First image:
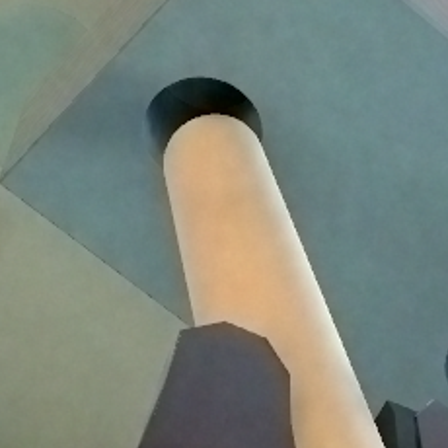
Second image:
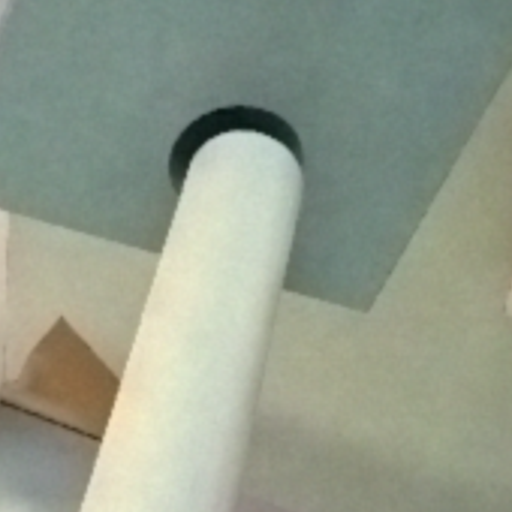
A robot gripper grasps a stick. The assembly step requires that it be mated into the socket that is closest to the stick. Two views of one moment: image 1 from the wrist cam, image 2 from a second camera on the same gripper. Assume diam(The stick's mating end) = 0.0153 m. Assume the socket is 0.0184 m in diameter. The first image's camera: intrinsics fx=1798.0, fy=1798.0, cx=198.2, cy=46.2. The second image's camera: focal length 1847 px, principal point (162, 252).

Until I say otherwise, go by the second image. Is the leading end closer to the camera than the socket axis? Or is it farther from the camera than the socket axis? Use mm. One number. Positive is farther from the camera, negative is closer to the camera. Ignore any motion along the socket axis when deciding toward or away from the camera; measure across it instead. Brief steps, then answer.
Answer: The second image: leading end at (246, 180), socket at (235, 163)
The first image: leading end at (213, 162), socket at (202, 131)
Let g be the gap along the axis, d the offset away from the second image's camera, and s the offset to the right in the second image
s ≈ 1.0 mm
In the second image it looks 2.3 mm out along the axis: 0.57 g + 0.82 d = 2.3
In the first image it looks 2.2 mm across the axis (right is positive): -1.0 d - 0.05 s = 2.2
Solving: g = 7.3 mm, d = -2.2 mm
=> -2.2

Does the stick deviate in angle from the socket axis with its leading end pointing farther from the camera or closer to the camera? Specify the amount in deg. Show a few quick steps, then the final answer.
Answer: Leading end at (246, 180)
50 mm back along its center line: (186, 410)
If it were straight, that would be at (289, 441)
The difference has a component of 38.2 px closer to the camera
At about 6.84 px/mm, that's 38.2 / 6.84 = 5.6 mm
Its back end leans asin(5.6 / 50) = 6° that way, so its leading end points farther from the camera
=> farther, 6°

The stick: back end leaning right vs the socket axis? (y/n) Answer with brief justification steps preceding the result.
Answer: Leading end at (246, 180)
50 mm back along its center line: (186, 410)
If it were straight, that would be at (289, 441)
The difference has a component of 96.3 px left
At about 9.24 px/mm, that's 96.3 / 9.24 = 10.4 mm
Its back end leans asin(10.4 / 50) = 12° that way, so its leading end points right
=> no

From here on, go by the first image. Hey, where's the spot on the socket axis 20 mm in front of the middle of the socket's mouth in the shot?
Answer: (194, 194)

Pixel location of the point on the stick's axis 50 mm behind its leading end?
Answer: (251, 279)

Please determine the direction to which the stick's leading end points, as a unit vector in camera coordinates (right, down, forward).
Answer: [-0.09, -0.22, 0.97]

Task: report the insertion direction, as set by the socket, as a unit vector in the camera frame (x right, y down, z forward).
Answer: [0.06, -0.40, 0.91]

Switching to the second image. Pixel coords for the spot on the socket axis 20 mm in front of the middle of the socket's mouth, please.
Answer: (250, 252)

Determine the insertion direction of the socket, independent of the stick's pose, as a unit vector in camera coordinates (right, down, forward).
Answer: [-0.06, -0.60, 0.80]

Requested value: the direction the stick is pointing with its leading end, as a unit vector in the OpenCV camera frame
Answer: [0.17, -0.53, 0.83]

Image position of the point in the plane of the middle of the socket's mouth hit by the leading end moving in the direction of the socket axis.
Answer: (240, 148)

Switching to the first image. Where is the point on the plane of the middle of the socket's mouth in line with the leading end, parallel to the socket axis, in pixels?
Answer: (215, 139)

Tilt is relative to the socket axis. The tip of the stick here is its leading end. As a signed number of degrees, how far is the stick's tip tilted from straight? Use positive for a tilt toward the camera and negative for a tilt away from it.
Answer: -12°

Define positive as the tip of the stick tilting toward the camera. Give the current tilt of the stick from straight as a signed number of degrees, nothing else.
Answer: -12
